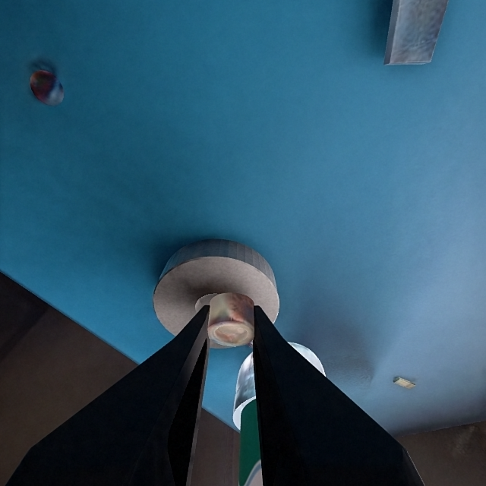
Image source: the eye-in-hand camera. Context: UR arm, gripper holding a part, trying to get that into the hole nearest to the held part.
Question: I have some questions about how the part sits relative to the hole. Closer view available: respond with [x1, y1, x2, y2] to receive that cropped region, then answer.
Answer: [150, 200, 300, 350]
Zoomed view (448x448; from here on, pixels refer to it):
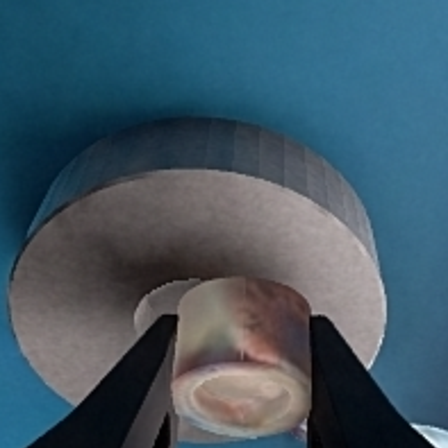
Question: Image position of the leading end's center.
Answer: [244, 314]
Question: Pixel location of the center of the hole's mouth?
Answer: [198, 326]
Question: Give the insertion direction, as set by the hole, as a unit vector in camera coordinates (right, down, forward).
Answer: [-0.01, -0.50, 0.86]
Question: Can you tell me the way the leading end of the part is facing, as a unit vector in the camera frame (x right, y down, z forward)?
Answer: [0.01, -0.69, 0.73]
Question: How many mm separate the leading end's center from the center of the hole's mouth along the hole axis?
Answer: 5.6 mm
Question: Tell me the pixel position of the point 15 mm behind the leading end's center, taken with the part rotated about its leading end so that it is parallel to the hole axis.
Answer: [241, 389]
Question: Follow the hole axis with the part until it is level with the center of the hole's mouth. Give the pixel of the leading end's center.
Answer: [245, 290]
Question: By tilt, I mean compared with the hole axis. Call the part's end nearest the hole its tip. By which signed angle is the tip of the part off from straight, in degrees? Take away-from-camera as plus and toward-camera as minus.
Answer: -13°
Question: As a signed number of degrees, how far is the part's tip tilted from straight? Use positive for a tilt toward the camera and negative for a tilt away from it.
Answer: +13°
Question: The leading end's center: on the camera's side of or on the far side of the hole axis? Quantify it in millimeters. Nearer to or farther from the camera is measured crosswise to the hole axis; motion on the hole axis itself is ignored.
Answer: Camera's side, 9.5 mm
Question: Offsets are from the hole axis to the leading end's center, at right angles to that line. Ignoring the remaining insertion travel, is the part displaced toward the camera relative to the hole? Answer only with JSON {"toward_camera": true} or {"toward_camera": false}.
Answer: {"toward_camera": true}
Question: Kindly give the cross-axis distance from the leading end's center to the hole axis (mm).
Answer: 12.2 mm
